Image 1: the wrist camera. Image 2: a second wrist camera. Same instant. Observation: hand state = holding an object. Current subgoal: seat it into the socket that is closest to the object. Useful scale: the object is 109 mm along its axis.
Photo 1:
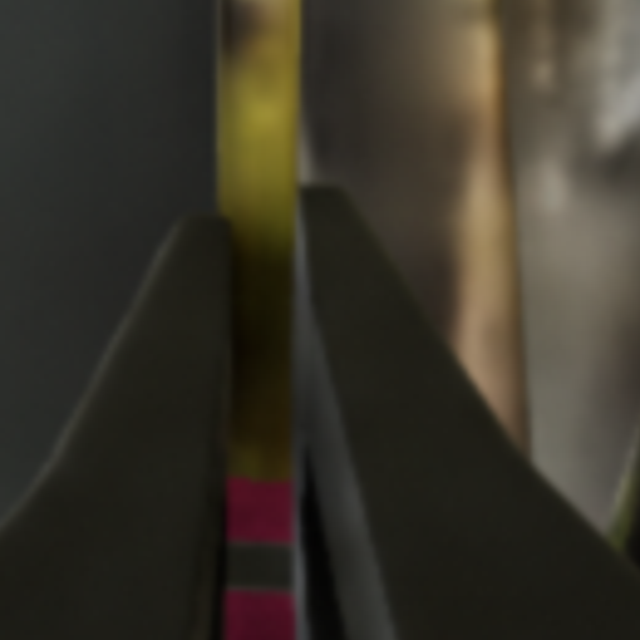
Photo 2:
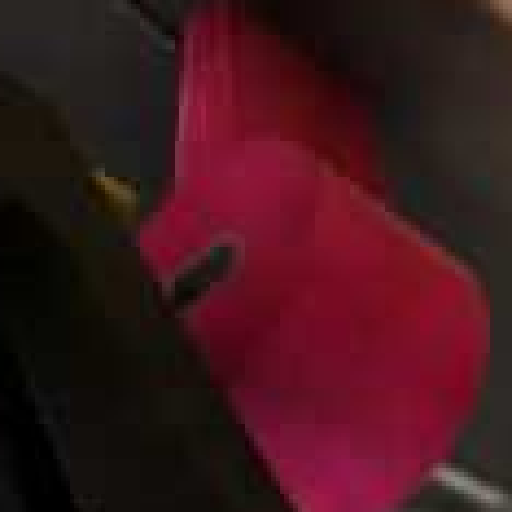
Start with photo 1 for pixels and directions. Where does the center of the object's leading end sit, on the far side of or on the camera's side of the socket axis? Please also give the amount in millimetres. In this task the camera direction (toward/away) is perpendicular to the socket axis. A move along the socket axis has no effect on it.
0 mm

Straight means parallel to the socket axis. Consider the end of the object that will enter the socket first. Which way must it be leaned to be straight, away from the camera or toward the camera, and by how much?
Toward the camera, 3°
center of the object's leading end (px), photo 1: (259, 470)
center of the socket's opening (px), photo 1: (260, 566)
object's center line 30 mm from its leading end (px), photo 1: (267, 88)
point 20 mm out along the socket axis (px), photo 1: (267, 319)
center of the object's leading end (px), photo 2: (113, 221)
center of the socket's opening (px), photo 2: (202, 276)
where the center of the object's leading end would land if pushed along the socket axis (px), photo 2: (199, 281)
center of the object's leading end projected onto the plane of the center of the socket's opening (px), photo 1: (256, 568)
